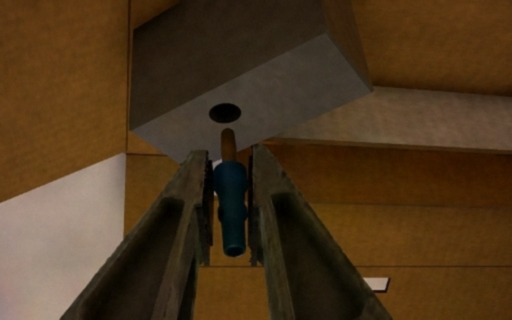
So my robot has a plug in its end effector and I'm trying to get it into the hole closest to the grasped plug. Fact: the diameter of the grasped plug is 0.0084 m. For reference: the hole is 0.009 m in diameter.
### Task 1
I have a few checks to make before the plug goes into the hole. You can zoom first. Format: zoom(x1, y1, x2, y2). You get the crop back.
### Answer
zoom(130, 60, 320, 250)
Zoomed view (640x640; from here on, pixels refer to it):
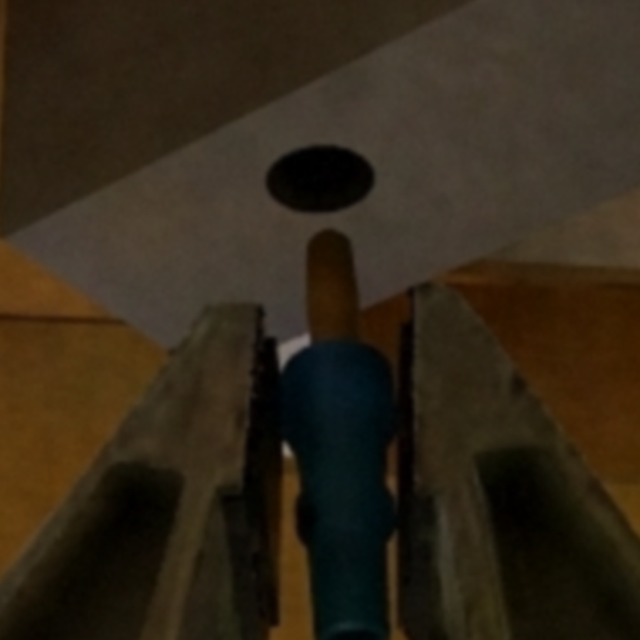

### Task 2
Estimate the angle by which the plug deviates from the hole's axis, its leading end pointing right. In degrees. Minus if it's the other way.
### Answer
0

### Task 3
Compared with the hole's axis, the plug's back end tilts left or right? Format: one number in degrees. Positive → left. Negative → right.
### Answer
0

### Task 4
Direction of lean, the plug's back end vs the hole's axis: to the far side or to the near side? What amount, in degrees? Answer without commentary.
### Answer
near side, 10°

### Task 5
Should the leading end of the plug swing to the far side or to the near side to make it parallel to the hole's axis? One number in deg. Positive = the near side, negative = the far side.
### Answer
10

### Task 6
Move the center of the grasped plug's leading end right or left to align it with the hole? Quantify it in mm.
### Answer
left, 0.3 mm

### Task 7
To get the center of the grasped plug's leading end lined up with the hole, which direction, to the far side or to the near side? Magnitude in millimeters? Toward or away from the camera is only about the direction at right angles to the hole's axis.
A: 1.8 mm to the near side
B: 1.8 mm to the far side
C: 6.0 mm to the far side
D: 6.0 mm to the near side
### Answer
B

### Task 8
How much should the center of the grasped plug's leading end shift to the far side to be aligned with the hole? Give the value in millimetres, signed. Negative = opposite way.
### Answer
1.8
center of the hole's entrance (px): (320, 180)
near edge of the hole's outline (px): (317, 145)
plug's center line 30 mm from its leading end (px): (346, 536)
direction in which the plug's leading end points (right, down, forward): [-0.08, -0.72, 0.69]
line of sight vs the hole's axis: 52°
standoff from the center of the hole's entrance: 7.2 mm
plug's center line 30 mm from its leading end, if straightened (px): (352, 576)
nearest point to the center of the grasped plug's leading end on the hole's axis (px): (325, 250)
